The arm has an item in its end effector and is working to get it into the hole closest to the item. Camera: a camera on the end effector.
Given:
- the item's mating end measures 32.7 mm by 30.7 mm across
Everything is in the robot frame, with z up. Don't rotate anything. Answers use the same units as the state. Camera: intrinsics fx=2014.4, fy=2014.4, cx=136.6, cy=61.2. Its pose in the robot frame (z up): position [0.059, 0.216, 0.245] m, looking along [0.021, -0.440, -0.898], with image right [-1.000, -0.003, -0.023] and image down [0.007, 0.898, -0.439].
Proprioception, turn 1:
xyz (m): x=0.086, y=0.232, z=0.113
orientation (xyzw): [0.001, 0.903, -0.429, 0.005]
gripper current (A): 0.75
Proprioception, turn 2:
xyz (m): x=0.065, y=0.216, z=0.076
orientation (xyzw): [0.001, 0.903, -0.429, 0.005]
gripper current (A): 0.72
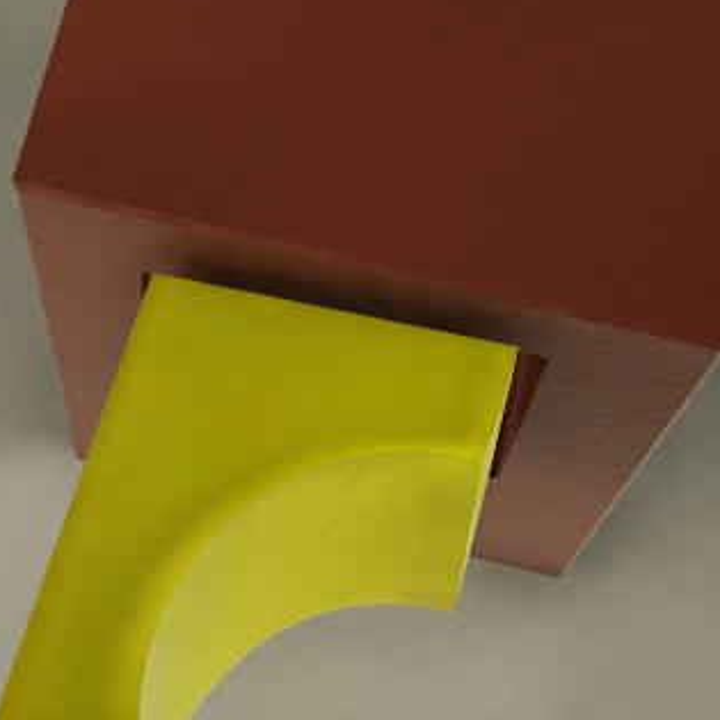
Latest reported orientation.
[0.001, 0.903, -0.429, 0.005]
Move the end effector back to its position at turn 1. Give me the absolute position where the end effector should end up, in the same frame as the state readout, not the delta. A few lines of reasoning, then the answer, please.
Now at x=0.065, y=0.216, z=0.076
Move by x=0.021, y=0.016, z=0.037
x: 0.065 + 0.021 = 0.086
y: 0.216 + 0.016 = 0.232
z: 0.076 + 0.037 = 0.113
Answer: x=0.086, y=0.232, z=0.113
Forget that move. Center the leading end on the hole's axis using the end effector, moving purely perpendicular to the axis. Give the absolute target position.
x=0.065, y=0.216, z=0.066
